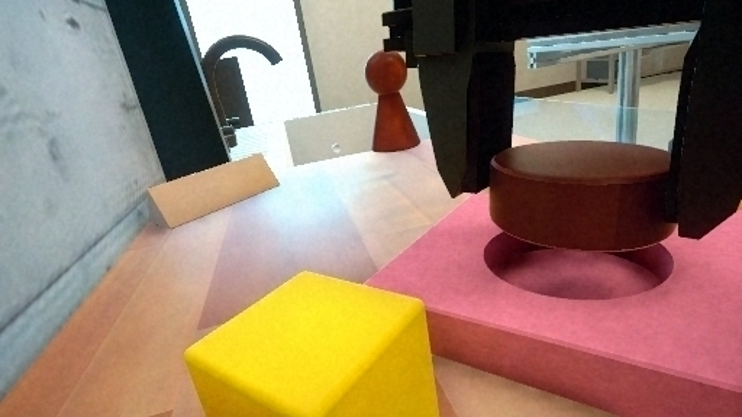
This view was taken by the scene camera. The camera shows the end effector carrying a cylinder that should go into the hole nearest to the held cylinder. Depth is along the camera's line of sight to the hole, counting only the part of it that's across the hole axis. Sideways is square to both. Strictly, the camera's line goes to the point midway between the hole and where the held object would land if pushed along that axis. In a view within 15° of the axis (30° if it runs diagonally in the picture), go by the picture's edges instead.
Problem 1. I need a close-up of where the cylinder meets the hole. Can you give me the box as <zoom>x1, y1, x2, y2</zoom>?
<zoom>372, 47, 742, 417</zoom>
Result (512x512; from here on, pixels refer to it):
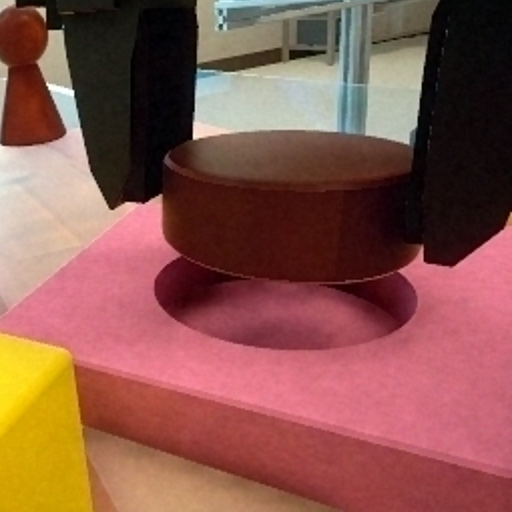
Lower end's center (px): [280, 239]
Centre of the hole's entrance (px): [274, 284]
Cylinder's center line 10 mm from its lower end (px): [284, 187]
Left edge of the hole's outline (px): [155, 279]
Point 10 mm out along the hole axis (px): [274, 236]
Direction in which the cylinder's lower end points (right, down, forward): [0.09, 0.94, 0.33]
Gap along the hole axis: 8.8 mm
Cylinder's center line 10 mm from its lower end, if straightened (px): [280, 187]
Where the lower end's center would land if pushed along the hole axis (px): [279, 281]

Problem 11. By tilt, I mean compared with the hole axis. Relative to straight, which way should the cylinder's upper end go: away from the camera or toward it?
Its upper end should go toward the camera.

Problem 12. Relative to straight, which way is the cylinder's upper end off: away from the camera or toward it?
Its upper end is off away from the camera.

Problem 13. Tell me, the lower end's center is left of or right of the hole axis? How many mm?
1.0 mm right

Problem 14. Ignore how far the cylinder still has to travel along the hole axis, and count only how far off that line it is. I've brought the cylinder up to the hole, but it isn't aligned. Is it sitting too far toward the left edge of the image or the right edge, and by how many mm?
The right edge, 1.0 mm

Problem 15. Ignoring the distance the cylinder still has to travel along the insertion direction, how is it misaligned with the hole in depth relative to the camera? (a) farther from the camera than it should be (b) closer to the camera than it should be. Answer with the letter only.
a

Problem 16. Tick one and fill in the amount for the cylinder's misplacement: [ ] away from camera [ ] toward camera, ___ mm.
Away from camera, 1.5 mm
